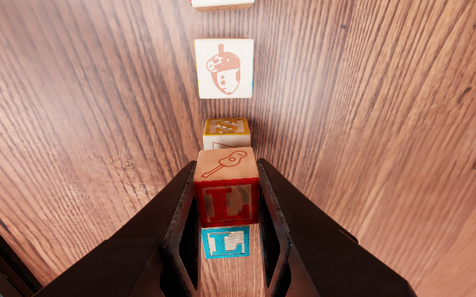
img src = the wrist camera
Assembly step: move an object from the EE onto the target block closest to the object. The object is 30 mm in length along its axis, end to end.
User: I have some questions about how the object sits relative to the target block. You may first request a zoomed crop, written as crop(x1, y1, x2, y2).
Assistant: crop(160, 110, 290, 240)
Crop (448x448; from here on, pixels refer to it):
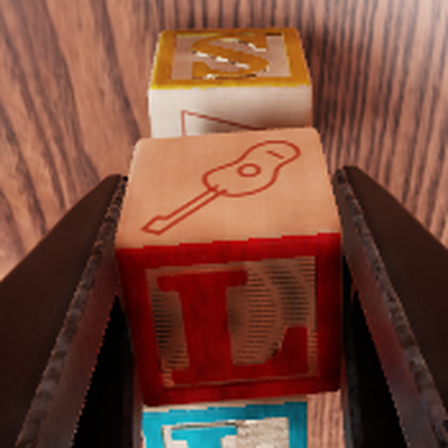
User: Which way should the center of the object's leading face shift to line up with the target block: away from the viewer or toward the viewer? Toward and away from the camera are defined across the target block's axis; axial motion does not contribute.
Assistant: Toward
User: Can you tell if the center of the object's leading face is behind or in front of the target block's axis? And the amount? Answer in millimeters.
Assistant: Behind, 1.6 mm
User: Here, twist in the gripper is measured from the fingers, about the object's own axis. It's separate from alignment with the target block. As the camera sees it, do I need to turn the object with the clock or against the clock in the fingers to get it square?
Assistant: with
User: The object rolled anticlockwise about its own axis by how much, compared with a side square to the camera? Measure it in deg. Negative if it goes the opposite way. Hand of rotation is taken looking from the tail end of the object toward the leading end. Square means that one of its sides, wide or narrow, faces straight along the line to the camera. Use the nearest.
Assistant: 3
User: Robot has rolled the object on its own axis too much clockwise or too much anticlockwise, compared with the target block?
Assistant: anticlockwise
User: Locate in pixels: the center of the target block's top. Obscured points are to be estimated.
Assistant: [232, 158]
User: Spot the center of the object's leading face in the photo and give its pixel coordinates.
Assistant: [233, 205]
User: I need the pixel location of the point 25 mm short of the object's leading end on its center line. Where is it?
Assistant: [235, 303]
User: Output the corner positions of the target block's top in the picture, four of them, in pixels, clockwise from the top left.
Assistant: [146, 88], [314, 84], [309, 219], [159, 225]
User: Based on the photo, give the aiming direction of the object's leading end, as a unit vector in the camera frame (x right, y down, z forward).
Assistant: [-0.06, -0.47, 0.88]
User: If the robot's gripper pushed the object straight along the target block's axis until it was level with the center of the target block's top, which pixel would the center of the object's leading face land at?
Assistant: [232, 165]
